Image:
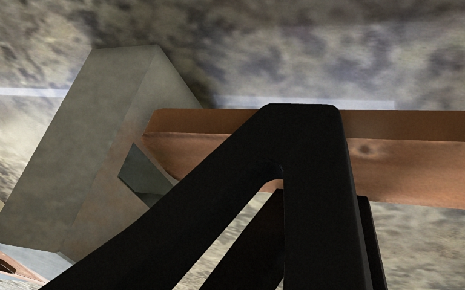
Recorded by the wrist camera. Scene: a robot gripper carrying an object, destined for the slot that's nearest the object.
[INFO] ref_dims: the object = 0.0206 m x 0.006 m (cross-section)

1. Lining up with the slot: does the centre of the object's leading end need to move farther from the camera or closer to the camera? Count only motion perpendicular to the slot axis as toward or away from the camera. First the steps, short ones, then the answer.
Leading end at (160, 148), slot at (152, 187)
Gap along the axis ≈ 3.2 mm
Pushed straight in, it lands at (149, 147)
Its miss has a component of 6.0 px closer to the camera
Scale that way ≈ 2.74 px/mm
Offset = 6.0 / 2.74 = 2.2 mm
Answer: farther

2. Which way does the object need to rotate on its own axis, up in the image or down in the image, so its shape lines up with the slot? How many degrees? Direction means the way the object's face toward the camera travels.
down, 1 deg

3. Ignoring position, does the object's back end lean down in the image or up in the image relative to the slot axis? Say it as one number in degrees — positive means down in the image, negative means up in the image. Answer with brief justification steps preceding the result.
Leading end at (160, 148)
50 mm back along its center line: (391, 159)
If it were straight, that would be at (390, 156)
The difference has a component of 3.1 px down in the image
At about 5.65 px/mm, that's 3.1 / 5.65 = 0.5 mm
Its back end leans asin(0.5 / 50) = 1° that way, so its leading end points up in the image
Answer: 1

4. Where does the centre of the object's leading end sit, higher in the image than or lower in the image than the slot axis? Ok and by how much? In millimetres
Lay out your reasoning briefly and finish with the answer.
Leading end at (160, 148), slot at (152, 187)
Gap along the axis ≈ 3.2 mm
Pushed straight in, it lands at (149, 147)
Its miss has a component of 39.3 px up in the image
Scale that way ≈ 4.46 px/mm
Offset = 39.3 / 4.46 = 8.8 mm
Answer: higher, 8.8 mm
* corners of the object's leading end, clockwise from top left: (147, 113), (182, 159), (173, 180), (135, 135)
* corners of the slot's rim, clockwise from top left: (133, 142), (182, 196), (170, 228), (117, 176)
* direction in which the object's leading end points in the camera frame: [-0.88, -0.04, 0.48]
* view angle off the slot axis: 53 deg
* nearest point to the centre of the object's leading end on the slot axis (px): (164, 188)
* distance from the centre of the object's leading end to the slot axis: 9.1 mm
